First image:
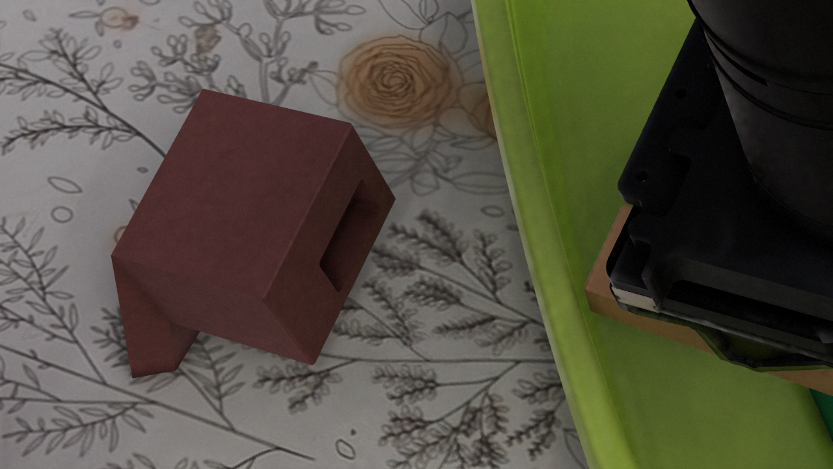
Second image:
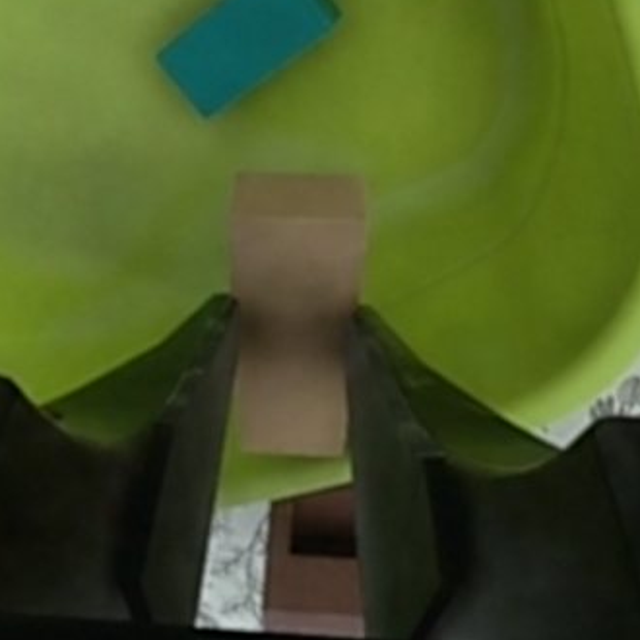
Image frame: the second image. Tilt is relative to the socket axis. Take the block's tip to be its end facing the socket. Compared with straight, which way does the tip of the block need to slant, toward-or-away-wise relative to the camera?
Away from the camera
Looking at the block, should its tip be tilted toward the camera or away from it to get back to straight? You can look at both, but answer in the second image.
away
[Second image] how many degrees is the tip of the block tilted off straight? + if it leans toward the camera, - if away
+7°
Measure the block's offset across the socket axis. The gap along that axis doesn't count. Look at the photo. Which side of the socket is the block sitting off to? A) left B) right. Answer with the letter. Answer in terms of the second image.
A
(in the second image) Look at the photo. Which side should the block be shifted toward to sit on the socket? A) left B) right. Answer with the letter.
B
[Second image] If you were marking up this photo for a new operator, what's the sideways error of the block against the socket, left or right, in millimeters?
Left, 11.3 mm
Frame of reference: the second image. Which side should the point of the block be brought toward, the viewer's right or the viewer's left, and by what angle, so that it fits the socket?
The viewer's right, 2°
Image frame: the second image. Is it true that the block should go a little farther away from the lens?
Yes
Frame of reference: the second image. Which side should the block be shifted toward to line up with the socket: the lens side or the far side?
the far side
